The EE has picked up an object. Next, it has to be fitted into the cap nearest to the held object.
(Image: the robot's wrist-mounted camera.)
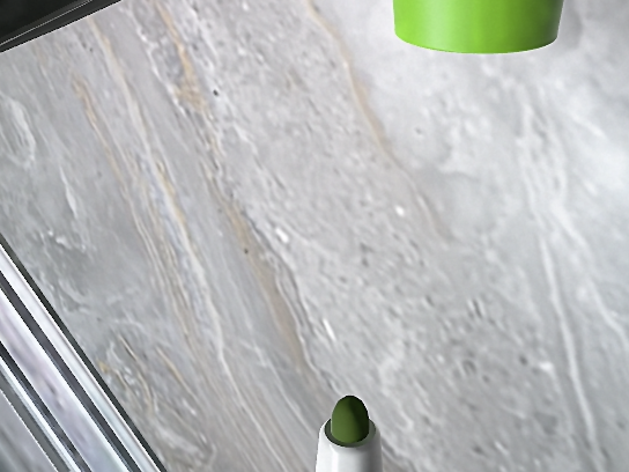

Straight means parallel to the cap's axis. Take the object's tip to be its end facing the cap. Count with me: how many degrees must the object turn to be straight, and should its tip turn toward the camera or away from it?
2 degrees, away from the camera.
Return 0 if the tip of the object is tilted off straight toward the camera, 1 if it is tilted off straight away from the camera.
0
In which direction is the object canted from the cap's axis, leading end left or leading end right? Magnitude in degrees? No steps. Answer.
1 degree right
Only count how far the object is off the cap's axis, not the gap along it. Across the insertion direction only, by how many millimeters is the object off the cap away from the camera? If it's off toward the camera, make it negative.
-12.1 mm
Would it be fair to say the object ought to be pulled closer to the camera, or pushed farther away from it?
pushed
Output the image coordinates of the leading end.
[350, 398]
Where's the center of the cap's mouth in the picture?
[474, 33]
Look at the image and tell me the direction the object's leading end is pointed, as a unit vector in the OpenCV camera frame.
[0.00, -0.90, -0.44]
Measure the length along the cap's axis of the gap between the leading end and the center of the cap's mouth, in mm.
21.4
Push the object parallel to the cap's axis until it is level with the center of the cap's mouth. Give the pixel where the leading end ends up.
[349, 82]
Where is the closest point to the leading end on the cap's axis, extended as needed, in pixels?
[459, 307]
